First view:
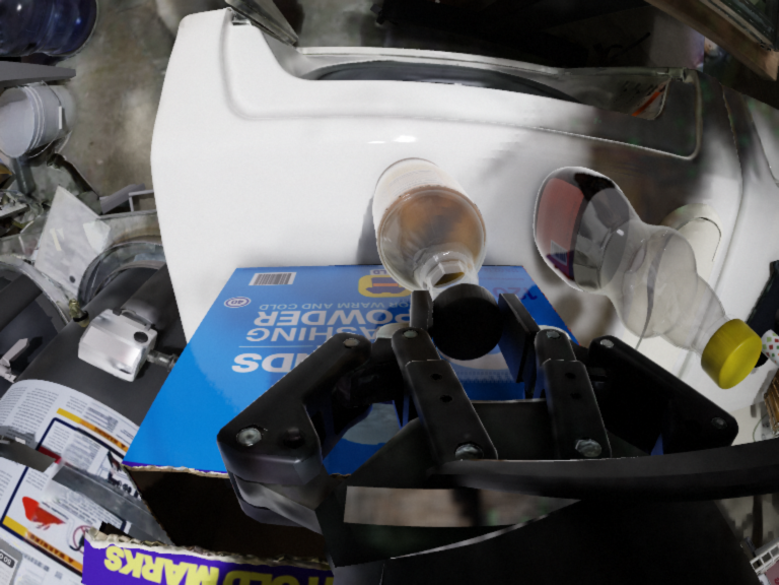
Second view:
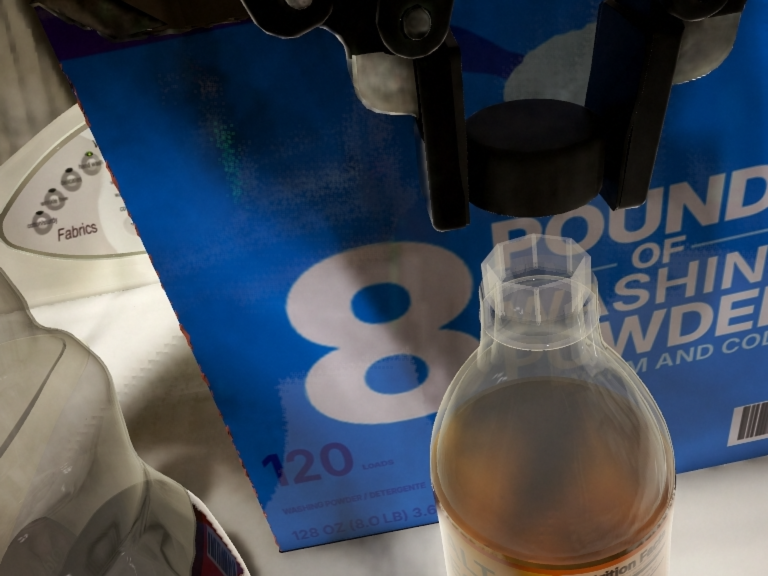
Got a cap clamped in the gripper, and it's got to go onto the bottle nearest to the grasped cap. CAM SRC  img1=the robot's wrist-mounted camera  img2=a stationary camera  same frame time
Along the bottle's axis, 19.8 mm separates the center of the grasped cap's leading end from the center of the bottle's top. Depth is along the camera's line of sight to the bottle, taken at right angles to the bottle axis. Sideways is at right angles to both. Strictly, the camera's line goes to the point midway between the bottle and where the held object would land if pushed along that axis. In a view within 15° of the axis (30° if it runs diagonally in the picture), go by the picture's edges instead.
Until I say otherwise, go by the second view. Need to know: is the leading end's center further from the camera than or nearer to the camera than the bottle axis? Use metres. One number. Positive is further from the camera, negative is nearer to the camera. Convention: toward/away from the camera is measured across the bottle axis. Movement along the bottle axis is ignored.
0.0002
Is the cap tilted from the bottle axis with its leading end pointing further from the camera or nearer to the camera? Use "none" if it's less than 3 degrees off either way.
none
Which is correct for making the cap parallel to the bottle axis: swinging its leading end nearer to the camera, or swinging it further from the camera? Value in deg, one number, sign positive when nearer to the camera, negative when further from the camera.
2
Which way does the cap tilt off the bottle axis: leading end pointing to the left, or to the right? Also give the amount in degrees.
4 degrees left
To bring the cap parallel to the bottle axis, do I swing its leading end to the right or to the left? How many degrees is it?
4 degrees right
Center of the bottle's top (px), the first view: (454, 292)
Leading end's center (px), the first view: (463, 315)
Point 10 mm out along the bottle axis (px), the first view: (458, 303)
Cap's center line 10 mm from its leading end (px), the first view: (467, 327)
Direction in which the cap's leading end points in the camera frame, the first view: [0.01, -0.42, 0.91]
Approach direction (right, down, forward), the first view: [-0.05, -0.47, 0.88]
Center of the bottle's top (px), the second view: (534, 259)
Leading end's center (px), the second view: (528, 182)
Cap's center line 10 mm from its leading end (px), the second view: (530, 138)
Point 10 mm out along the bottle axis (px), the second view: (532, 222)
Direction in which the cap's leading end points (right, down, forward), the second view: [0.11, 0.79, 0.60]
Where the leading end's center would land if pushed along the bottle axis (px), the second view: (533, 259)
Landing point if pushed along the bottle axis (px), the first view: (454, 293)
